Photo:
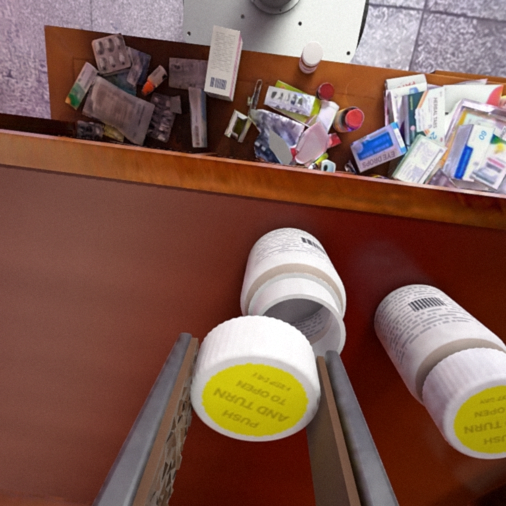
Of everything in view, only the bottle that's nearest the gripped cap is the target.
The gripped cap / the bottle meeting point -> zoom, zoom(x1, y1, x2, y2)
zoom(130, 216, 420, 506)
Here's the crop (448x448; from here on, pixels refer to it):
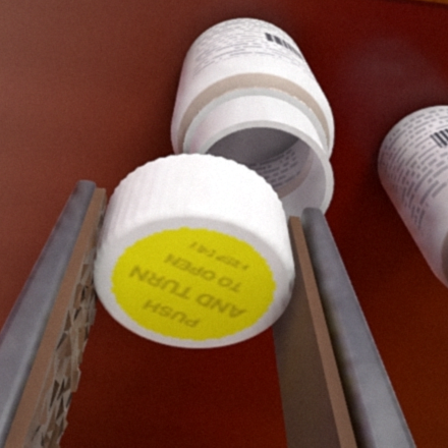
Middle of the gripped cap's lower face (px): (195, 225)
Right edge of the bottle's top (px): (334, 185)
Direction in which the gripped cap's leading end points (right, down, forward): [0.04, -0.44, 0.89]
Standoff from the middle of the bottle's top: 4.7 mm
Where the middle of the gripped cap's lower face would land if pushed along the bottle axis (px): (196, 212)
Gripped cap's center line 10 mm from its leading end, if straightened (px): (193, 259)
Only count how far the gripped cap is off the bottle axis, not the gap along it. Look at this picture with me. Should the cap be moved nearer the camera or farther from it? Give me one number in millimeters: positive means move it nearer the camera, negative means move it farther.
+6.1 mm
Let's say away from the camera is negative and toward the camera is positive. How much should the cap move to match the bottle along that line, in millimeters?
+6.1 mm
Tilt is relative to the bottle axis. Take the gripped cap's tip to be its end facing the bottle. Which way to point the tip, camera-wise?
Away from the camera.
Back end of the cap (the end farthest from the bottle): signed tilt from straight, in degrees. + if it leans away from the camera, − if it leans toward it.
8.4°
